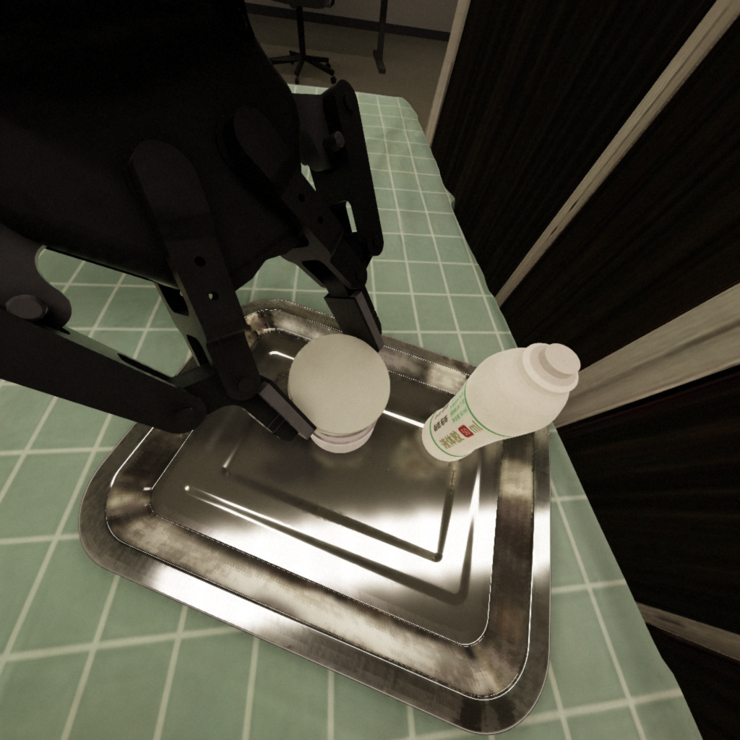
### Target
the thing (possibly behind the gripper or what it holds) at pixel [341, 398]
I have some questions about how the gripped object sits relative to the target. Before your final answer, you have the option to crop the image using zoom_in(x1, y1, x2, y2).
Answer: zoom_in(230, 320, 400, 490)
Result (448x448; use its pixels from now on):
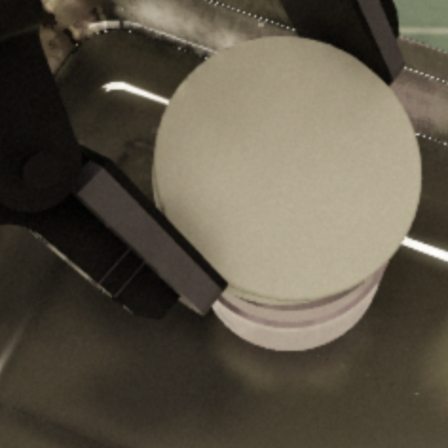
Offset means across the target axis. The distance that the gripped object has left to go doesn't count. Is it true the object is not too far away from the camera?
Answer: No
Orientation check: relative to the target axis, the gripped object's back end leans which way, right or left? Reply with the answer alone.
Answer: Right
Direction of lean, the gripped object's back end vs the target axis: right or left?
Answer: Right
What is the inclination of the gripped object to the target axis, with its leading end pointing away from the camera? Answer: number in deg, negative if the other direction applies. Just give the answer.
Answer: 11
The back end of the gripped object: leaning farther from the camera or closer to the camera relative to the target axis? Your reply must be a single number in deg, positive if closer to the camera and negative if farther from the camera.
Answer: 11
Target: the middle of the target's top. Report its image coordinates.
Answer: (292, 206)
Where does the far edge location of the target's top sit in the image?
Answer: (292, 114)
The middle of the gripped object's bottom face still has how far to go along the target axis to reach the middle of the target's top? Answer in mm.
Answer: 8.7 mm
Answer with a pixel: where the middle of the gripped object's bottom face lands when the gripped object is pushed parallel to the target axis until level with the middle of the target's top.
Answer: (285, 190)
